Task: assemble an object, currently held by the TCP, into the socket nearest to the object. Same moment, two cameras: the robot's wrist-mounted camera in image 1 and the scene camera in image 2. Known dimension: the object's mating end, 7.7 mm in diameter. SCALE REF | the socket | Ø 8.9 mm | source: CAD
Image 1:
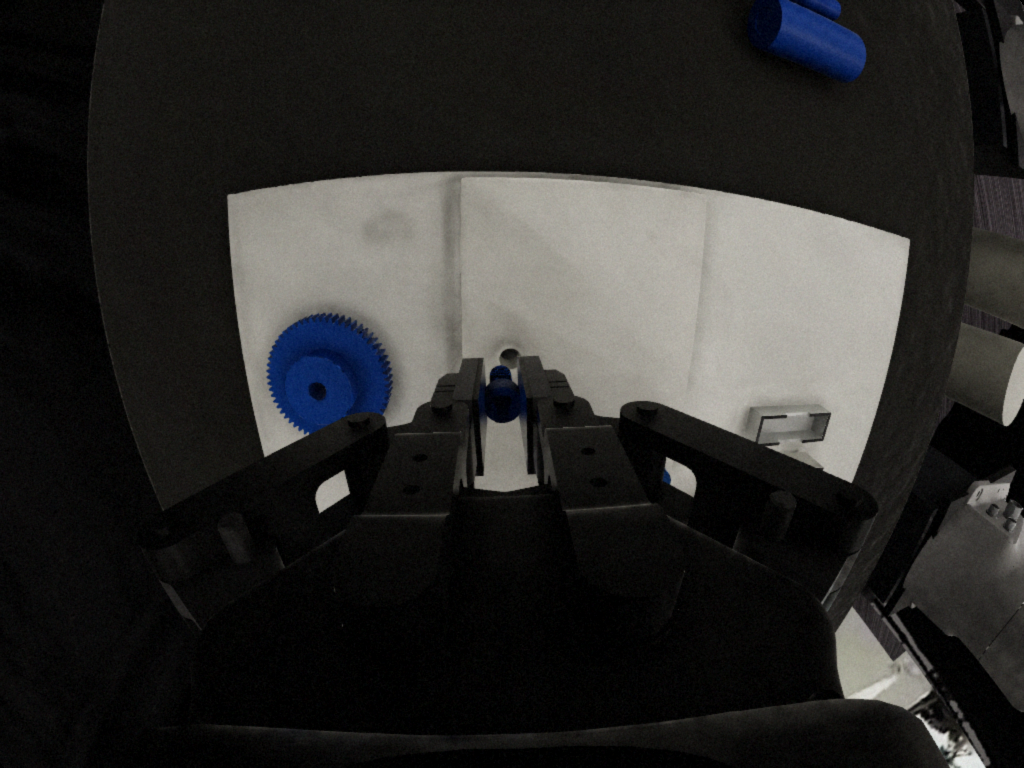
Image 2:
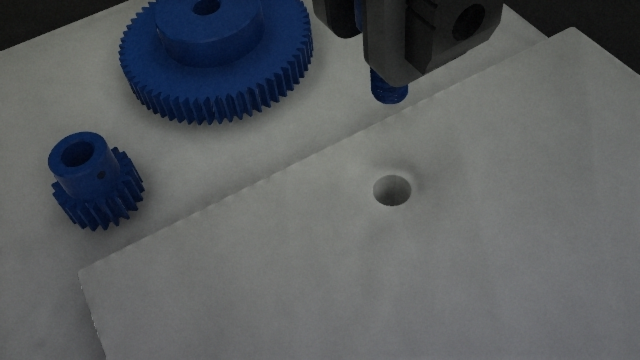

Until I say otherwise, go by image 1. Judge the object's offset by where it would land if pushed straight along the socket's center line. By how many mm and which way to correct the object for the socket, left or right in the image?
4.7 mm right
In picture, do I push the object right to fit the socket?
Yes
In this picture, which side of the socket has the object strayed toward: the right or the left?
It has strayed toward the left.
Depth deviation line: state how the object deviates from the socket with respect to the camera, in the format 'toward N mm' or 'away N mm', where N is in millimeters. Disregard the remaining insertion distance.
toward 3.4 mm
